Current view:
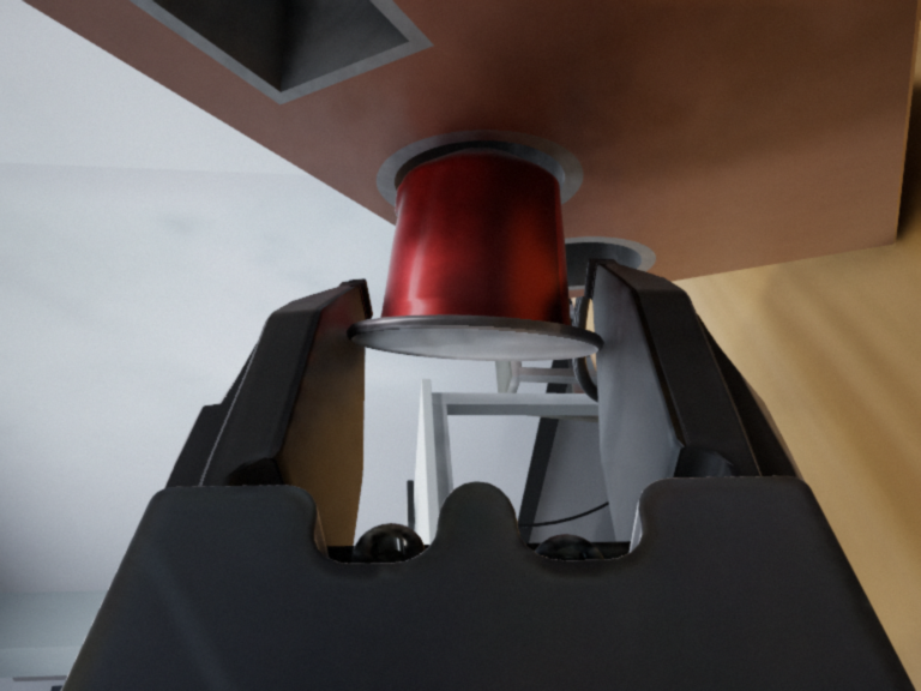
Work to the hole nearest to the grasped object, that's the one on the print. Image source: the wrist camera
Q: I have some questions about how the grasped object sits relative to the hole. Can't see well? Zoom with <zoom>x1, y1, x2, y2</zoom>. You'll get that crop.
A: <zoom>210, 0, 670, 460</zoom>
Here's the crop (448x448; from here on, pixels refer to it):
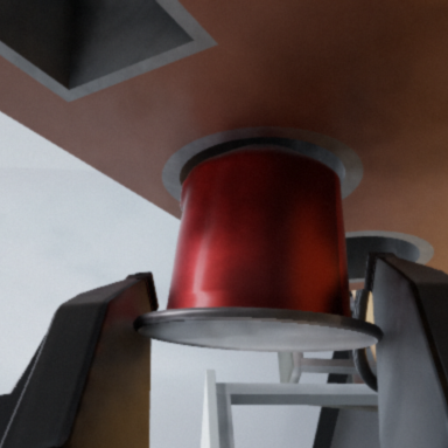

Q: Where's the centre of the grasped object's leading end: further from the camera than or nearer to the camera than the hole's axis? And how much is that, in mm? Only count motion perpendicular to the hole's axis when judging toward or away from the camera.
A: Nearer, 10.9 mm

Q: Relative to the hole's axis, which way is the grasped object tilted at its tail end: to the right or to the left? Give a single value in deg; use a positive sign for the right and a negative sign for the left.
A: -4

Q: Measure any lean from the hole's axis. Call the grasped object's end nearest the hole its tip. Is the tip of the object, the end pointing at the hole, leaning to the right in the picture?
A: Yes

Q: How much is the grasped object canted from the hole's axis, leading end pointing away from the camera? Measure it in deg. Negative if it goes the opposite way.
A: -6

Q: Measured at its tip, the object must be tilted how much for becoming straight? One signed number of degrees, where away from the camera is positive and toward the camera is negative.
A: +6°

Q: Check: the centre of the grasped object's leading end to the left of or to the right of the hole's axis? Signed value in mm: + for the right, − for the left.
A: +0.5
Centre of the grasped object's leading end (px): (265, 158)
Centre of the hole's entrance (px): (262, 179)
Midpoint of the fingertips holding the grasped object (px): (260, 279)
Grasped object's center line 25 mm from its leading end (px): (257, 318)
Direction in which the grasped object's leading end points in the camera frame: [0.05, -0.99, 0.13]
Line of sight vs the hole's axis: 64 degrees
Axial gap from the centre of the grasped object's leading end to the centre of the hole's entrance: 1.8 mm
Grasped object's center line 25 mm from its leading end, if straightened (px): (268, 314)
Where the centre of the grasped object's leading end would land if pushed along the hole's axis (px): (264, 147)
